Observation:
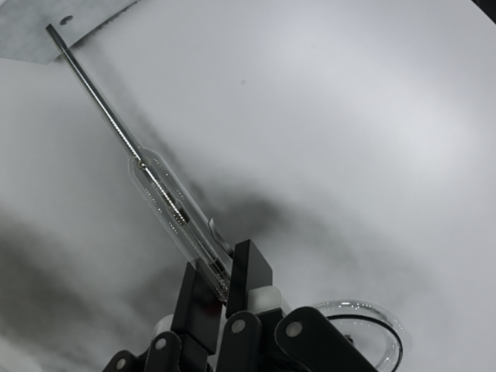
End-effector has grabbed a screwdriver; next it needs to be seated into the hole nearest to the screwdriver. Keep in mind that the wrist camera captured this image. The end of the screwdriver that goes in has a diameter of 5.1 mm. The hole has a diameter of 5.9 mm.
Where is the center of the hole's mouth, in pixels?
(66, 20)
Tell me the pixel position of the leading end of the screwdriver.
(47, 26)
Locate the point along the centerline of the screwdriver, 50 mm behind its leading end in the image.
(119, 129)
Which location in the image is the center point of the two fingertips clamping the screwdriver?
(230, 266)
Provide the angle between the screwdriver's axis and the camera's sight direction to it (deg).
65°
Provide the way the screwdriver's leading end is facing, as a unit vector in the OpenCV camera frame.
[-0.51, -0.74, -0.43]
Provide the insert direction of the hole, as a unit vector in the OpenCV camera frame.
[-0.49, -0.79, -0.37]
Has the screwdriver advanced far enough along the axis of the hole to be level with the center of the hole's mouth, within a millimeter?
Yes
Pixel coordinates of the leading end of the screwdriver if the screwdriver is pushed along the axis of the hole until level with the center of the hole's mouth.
(47, 24)
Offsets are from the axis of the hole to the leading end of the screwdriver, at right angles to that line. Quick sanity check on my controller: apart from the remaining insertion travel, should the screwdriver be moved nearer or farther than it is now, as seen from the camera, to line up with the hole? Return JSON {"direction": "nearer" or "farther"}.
{"direction": "farther"}
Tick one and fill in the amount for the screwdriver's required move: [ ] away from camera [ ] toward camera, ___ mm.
Away from camera, 5.9 mm
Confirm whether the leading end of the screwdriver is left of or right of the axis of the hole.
Left
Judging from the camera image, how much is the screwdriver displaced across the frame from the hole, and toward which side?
6.9 mm toward the left
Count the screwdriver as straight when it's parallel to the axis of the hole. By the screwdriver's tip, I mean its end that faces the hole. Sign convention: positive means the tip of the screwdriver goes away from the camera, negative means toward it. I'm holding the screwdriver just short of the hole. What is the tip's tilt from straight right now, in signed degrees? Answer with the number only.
-4
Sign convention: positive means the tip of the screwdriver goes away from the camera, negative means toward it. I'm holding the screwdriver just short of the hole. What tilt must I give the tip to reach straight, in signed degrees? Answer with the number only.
4
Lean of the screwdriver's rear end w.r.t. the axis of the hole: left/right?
Right
